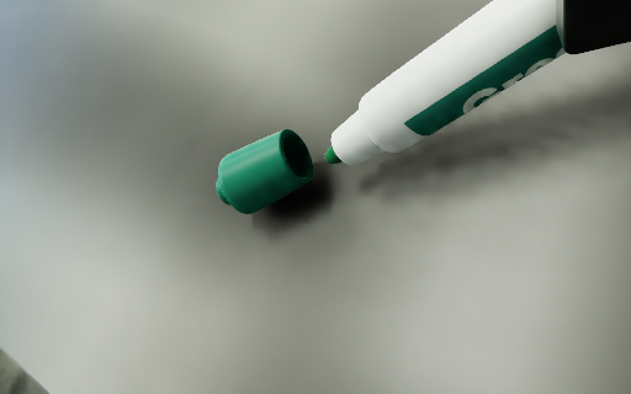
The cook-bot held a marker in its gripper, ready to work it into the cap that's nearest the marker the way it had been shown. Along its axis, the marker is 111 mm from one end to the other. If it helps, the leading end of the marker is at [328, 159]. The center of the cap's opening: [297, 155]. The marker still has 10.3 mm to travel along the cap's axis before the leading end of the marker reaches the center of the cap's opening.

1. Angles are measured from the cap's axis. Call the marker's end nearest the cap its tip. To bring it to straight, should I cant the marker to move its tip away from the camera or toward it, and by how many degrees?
Tip toward the camera, 11°
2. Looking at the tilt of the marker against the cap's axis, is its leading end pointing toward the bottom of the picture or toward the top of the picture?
down
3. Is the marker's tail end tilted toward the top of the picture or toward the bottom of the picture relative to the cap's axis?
up
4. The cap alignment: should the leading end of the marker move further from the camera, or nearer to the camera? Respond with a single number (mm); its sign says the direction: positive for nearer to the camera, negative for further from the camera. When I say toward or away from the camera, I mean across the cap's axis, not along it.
-3.0
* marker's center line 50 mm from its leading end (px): [472, 64]
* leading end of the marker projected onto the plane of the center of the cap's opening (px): [298, 172]
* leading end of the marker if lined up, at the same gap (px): [326, 142]
